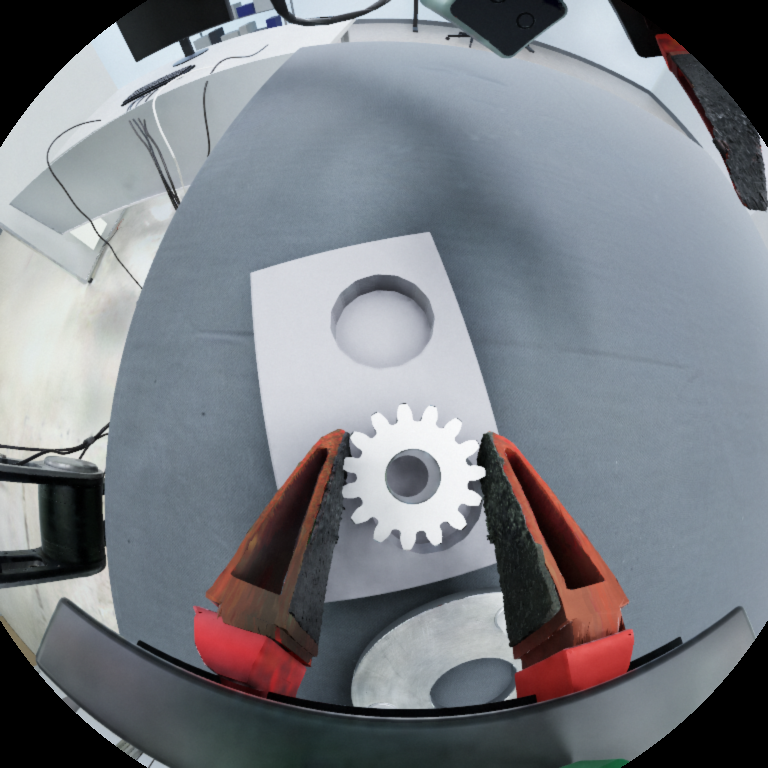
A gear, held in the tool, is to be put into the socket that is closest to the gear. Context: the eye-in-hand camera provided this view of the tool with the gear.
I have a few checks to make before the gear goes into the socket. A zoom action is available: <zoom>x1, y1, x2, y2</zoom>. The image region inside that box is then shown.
<zoom>210, 310, 500, 600</zoom>
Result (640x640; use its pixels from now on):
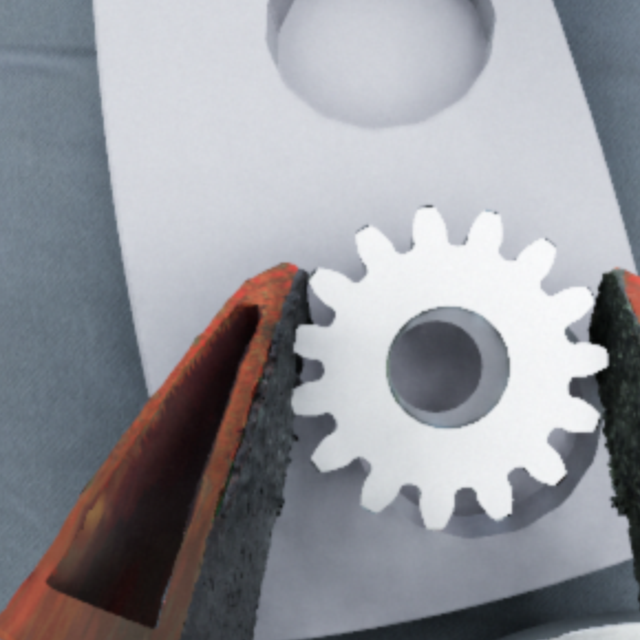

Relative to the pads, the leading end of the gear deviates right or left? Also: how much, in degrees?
0 degrees

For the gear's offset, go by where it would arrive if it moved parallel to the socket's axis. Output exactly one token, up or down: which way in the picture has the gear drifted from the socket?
up

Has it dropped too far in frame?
No

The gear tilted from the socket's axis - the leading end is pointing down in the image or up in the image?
down

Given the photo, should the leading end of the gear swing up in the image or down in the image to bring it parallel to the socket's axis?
up

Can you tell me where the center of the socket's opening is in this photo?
[480, 417]

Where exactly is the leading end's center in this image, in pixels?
[435, 366]

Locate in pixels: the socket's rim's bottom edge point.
[479, 538]

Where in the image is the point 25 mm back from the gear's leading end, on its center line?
[448, 367]

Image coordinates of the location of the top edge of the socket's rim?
[479, 290]

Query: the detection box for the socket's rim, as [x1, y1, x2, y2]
[353, 292, 604, 536]

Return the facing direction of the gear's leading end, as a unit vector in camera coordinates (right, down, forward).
[0.01, 0.29, 0.96]

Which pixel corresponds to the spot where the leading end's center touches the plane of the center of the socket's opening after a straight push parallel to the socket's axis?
[431, 362]

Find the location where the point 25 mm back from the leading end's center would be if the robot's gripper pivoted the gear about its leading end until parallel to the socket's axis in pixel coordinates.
[448, 379]

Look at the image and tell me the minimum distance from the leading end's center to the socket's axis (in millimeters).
13.5 mm
